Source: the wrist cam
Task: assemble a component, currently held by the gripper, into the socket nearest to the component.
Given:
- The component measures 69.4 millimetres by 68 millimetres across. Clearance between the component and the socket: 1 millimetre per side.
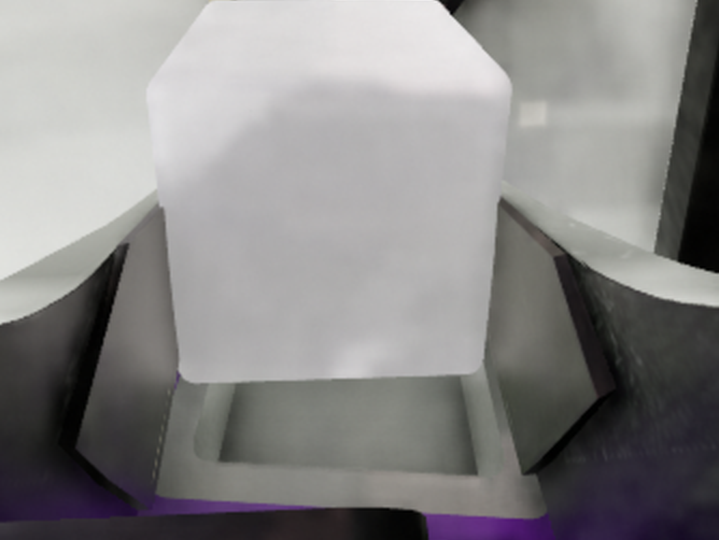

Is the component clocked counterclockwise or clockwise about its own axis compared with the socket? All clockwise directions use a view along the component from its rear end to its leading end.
counterclockwise

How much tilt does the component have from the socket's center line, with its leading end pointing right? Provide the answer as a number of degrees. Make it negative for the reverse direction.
0

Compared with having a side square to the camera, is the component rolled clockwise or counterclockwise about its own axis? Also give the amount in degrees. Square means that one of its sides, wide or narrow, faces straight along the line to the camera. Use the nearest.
1° counterclockwise

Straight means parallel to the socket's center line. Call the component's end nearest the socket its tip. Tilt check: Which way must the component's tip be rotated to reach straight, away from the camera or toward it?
The tip must be rotated 3° away from the camera.

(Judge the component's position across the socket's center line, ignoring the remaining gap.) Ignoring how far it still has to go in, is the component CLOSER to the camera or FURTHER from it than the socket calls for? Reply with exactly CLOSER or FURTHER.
FURTHER

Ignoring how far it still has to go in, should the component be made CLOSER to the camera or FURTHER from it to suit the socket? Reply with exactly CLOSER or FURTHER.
CLOSER

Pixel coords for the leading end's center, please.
(327, 282)

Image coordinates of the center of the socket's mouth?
(349, 338)

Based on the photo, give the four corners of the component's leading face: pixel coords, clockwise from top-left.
(223, 216), (424, 211), (480, 378), (181, 388)

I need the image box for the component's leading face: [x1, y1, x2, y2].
[181, 211, 480, 388]

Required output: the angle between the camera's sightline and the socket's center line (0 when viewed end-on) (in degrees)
42

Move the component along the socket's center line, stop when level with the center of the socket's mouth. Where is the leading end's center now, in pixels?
(327, 321)
